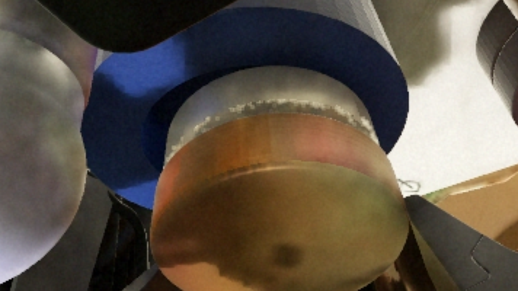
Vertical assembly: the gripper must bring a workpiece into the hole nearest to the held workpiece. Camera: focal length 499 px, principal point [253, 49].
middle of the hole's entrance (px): [245, 138]
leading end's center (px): [270, 143]
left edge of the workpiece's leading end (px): [169, 154]
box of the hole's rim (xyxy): [141, 66, 346, 193]
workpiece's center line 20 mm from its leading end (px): [275, 193]
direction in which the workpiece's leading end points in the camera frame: [-0.05, -0.59, 0.81]
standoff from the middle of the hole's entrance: 7 mm
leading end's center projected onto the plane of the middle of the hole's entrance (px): [267, 127]
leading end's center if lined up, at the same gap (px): [247, 154]
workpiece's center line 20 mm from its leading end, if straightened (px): [278, 197]
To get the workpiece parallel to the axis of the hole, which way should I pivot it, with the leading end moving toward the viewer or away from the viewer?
toward
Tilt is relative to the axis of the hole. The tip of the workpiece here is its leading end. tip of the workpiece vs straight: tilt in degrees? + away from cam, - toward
+7°
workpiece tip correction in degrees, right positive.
-2
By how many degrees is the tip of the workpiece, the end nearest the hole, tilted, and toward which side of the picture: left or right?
2° to the right
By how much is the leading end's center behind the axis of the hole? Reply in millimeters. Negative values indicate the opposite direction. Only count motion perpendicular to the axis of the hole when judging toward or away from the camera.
-4
